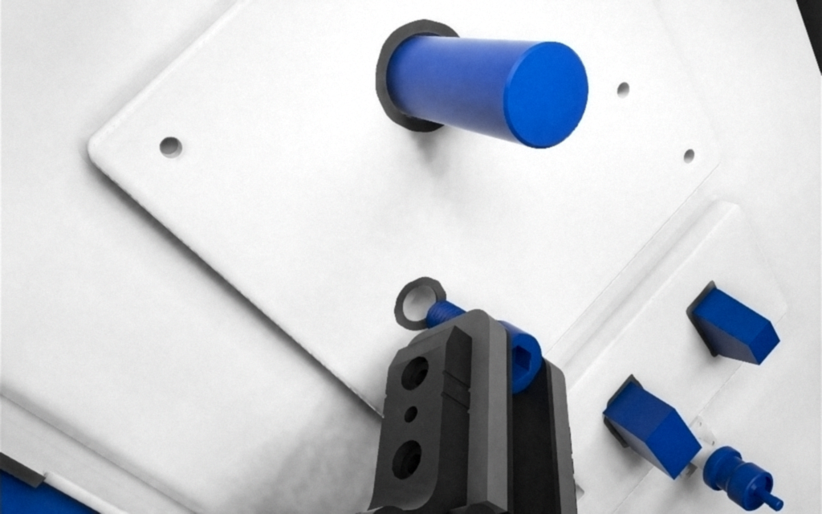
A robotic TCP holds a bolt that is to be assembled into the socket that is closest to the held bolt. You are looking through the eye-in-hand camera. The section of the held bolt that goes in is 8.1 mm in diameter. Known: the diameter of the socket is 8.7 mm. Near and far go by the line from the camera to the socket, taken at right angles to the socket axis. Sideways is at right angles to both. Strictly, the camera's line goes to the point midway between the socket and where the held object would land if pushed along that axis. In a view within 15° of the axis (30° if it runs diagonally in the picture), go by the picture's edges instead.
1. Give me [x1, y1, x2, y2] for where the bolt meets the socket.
[380, 250, 510, 380]
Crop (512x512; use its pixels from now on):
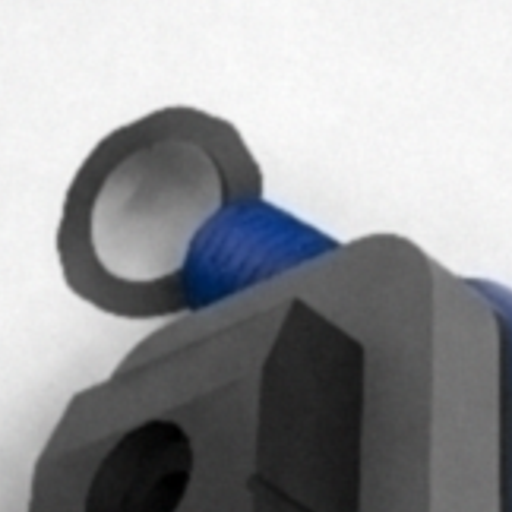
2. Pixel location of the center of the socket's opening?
(161, 214)
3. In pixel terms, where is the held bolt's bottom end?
(240, 266)
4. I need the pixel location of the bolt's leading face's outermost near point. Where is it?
(194, 231)
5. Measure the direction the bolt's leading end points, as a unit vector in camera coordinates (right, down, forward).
[-0.47, -0.24, 0.85]
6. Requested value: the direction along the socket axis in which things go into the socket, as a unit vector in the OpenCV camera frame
[-0.45, -0.29, 0.85]
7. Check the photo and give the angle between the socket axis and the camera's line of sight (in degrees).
35
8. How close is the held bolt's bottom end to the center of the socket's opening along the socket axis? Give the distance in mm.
1.1 mm
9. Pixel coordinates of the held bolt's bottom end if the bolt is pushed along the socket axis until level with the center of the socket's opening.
(231, 259)
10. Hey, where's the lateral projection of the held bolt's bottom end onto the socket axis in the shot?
(170, 221)
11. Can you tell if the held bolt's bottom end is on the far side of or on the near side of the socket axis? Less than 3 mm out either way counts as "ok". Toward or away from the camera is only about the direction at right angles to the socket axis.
Far side
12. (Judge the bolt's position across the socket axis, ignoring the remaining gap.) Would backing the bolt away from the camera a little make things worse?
Yes
